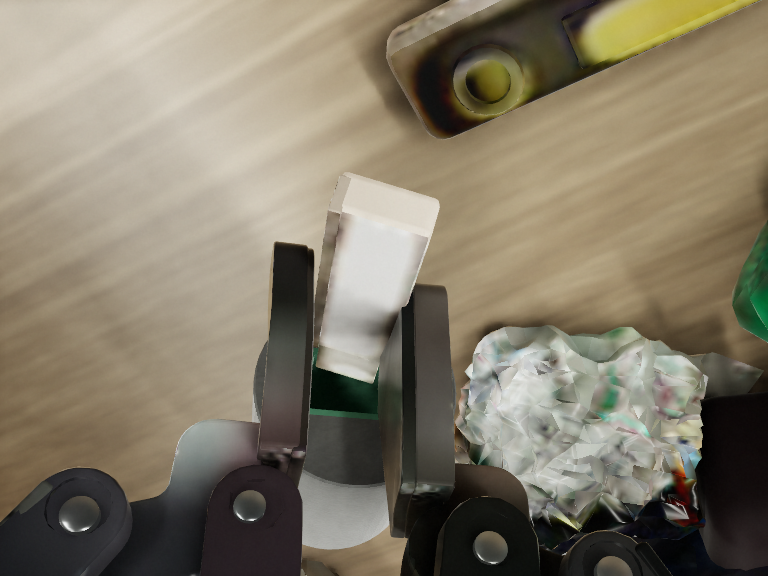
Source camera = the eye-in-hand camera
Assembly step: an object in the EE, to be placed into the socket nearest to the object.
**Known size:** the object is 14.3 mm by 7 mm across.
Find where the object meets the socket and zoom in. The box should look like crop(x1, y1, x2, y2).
crop(170, 210, 450, 490)
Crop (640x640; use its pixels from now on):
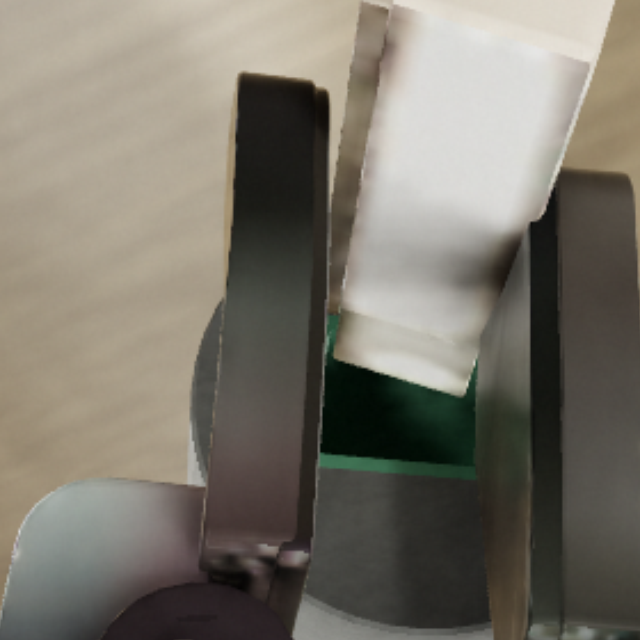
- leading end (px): (404, 355)
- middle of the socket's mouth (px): (426, 402)
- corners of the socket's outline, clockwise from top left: (326, 327), (538, 354), (529, 478), (310, 452)
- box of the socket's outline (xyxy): [310, 327, 538, 478]
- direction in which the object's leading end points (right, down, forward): [-0.13, 0.45, 0.88]
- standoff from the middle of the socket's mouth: 8 mm
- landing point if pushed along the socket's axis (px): (395, 388)

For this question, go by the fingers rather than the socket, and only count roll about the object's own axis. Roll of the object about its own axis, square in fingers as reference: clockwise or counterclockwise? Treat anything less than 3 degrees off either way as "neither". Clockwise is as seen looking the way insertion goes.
clockwise

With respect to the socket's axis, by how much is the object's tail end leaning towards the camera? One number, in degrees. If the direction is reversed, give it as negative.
1

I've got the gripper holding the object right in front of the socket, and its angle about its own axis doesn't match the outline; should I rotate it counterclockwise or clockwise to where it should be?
Rotate it 11° counterclockwise.

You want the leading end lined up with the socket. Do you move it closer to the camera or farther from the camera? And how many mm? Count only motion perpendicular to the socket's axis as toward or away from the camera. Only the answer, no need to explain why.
0 mm
